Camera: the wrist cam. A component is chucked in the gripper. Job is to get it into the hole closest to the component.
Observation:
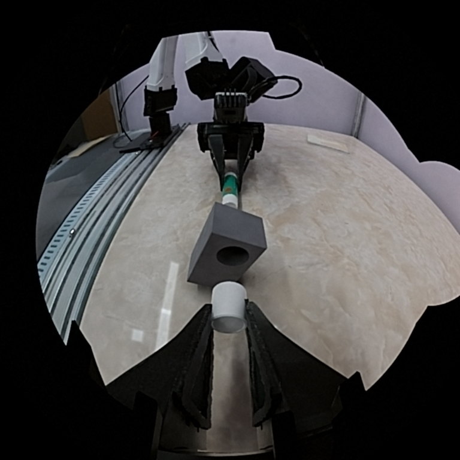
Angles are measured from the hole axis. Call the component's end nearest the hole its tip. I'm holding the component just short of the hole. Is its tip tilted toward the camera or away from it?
Away from the camera.
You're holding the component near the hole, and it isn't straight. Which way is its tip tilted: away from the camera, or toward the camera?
away
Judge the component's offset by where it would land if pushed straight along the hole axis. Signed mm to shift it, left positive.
-1.9 mm
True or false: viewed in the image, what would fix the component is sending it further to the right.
True
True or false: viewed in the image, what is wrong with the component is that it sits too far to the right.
False
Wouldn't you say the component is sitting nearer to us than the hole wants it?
No
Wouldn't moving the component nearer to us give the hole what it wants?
Yes
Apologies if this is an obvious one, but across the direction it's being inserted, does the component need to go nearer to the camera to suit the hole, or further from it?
nearer
